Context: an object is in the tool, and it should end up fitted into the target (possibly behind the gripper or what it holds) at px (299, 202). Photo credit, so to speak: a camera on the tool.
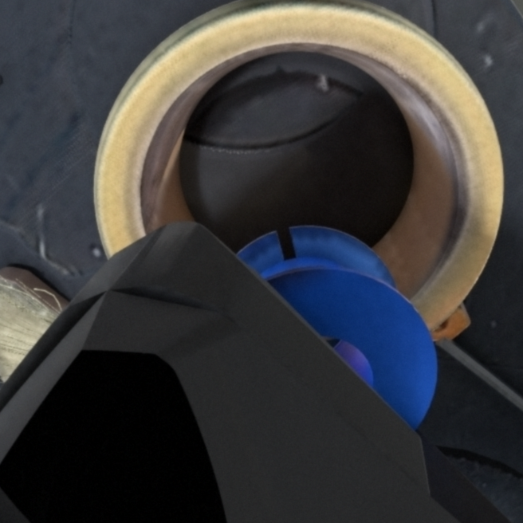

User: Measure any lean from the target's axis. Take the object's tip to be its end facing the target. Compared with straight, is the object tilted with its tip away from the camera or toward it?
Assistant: It's tilted with its tip away from the camera.

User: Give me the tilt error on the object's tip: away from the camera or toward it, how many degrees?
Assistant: Away from the camera, 2.9°

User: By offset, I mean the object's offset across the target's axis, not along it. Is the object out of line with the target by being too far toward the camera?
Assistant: No

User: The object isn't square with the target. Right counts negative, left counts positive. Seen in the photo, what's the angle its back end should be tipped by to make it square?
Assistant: 2.8°

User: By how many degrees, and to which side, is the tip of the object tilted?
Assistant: 2.8° to the left

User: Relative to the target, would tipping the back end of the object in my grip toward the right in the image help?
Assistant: No
